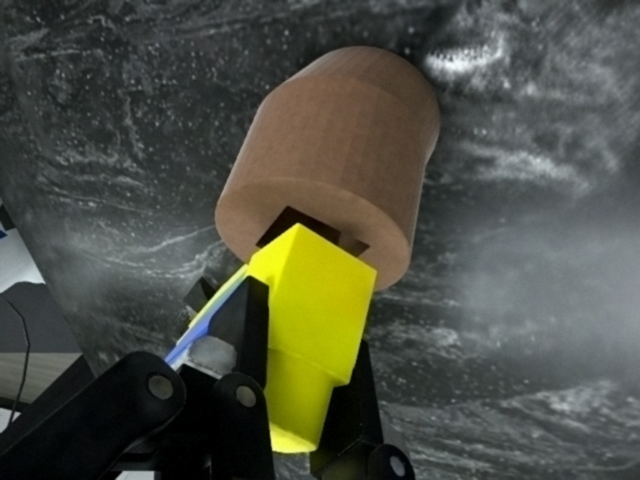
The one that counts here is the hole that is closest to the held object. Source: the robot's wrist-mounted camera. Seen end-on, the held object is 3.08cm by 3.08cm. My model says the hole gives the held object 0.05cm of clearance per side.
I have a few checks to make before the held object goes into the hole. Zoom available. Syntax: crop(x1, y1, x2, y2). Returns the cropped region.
crop(110, 100, 480, 470)
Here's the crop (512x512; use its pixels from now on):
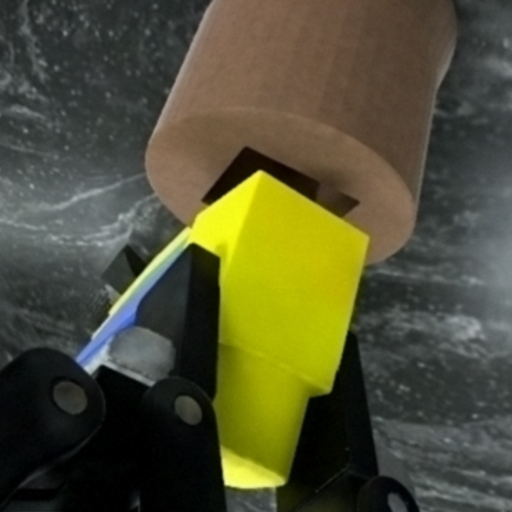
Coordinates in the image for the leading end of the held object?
(280, 225)
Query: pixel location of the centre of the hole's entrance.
(276, 201)
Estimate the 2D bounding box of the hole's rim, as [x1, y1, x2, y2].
[200, 145, 361, 248]
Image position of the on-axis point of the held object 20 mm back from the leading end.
(256, 300)
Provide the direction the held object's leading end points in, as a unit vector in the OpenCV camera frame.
[0.26, -0.80, 0.54]
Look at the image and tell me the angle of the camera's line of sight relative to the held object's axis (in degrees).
60
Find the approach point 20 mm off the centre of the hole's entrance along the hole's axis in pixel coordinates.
(257, 269)
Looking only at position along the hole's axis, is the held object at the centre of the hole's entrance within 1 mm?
no
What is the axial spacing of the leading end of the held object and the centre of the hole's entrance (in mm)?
12.4
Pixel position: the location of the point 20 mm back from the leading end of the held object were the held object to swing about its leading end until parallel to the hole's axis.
(259, 301)
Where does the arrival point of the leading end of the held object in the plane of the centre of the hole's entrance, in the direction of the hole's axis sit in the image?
(292, 183)
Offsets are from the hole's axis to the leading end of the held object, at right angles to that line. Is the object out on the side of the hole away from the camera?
No
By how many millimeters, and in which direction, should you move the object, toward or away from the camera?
10.2 mm away from the camera
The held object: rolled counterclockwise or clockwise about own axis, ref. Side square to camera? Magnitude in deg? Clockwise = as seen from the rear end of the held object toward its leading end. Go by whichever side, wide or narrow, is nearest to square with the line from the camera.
24° clockwise
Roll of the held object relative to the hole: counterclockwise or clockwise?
clockwise
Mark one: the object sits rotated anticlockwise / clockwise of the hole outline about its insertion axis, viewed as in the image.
clockwise
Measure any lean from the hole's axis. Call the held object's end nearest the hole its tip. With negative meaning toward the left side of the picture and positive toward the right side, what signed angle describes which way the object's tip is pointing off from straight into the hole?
+2°
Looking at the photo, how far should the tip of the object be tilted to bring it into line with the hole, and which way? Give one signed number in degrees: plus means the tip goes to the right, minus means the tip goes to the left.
-2°
